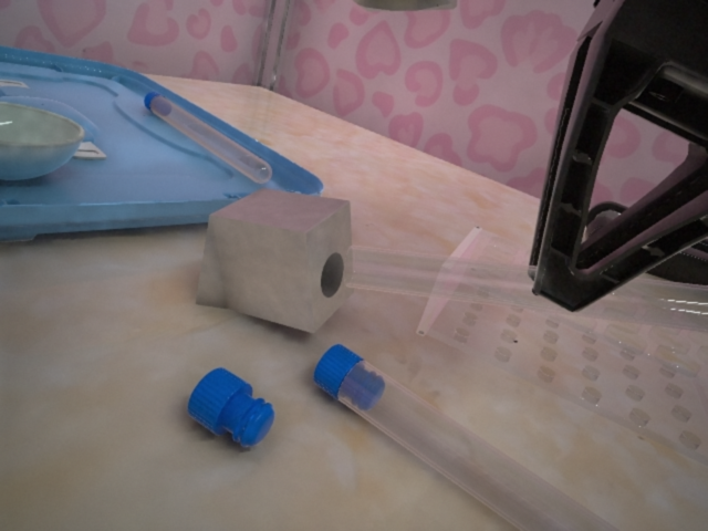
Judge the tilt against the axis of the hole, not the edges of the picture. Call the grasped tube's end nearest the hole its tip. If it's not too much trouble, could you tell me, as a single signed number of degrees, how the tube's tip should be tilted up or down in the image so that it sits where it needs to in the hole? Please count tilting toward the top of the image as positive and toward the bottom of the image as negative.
+5.0°
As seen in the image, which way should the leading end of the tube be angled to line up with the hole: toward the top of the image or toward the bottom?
top
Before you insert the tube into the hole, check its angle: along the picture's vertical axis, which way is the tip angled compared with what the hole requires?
Down
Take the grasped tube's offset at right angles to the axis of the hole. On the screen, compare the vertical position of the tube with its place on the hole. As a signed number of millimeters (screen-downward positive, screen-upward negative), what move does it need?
+5 mm
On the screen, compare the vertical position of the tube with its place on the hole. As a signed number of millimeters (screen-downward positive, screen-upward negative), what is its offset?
-5 mm
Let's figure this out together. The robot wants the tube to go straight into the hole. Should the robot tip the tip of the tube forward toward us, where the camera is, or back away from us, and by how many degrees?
Back away from us, 11.2 degrees.
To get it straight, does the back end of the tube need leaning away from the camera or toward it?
Toward the camera
